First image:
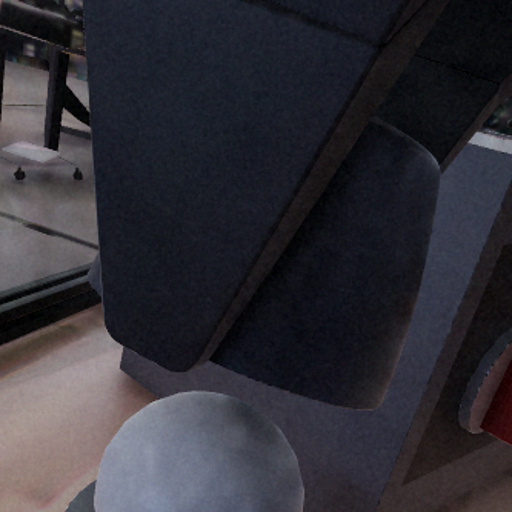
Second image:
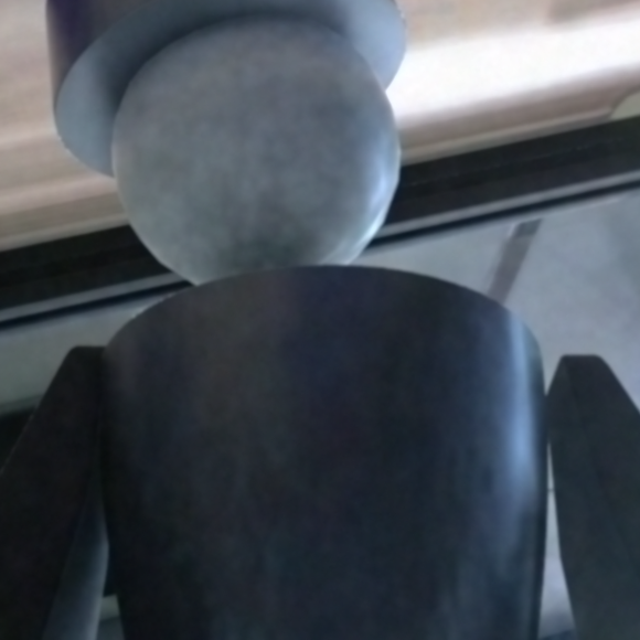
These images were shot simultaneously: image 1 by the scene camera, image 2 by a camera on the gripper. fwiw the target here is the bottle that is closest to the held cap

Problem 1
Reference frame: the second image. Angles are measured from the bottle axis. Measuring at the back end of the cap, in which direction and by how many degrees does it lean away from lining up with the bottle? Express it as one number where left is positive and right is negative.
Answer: +12°
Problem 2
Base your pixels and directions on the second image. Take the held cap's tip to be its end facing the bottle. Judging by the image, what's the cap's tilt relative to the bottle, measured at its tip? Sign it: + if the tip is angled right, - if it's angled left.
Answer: 12°
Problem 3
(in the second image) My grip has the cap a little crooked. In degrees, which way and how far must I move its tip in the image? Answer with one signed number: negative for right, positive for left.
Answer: 12°
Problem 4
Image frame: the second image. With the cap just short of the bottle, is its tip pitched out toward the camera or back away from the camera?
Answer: Back away from the camera
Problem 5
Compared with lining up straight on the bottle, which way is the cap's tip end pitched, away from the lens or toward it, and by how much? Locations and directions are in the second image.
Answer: Away from the lens, 8°
